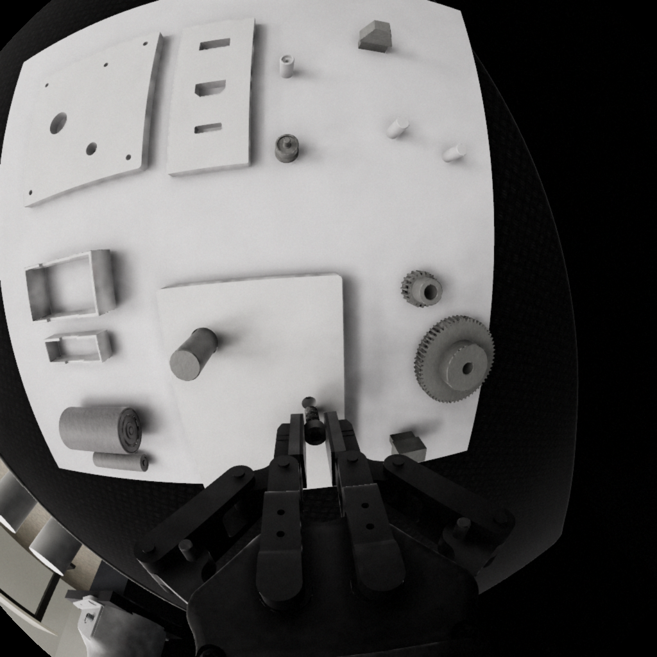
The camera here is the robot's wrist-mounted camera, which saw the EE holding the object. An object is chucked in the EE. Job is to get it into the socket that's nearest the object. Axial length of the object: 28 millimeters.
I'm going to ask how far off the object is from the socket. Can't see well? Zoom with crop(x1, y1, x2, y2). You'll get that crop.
crop(260, 360, 360, 460)
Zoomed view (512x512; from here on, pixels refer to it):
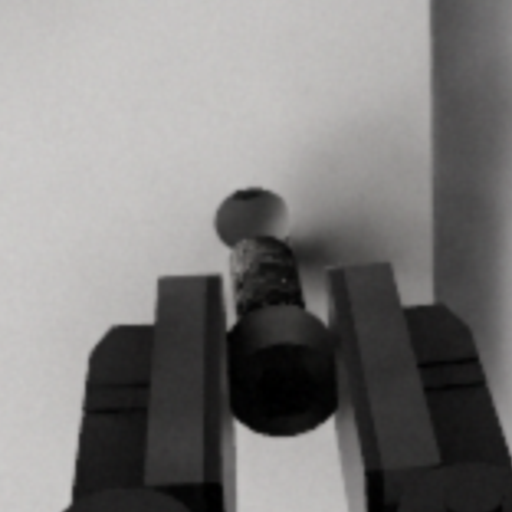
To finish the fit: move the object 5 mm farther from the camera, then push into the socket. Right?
No. That move goes the wrong way. Shift the object 5 mm closer to the camera. Then guide it straight in.
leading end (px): (261, 261)
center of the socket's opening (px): (253, 221)
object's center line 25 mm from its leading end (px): (282, 377)
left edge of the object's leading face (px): (229, 267)
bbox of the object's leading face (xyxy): [228, 232, 295, 290]
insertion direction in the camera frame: [-0.14, -0.26, 0.96]
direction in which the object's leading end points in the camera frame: [-0.14, -0.24, 0.96]
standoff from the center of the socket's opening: 0 mm
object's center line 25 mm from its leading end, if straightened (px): (283, 381)
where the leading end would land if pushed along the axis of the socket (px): (261, 260)
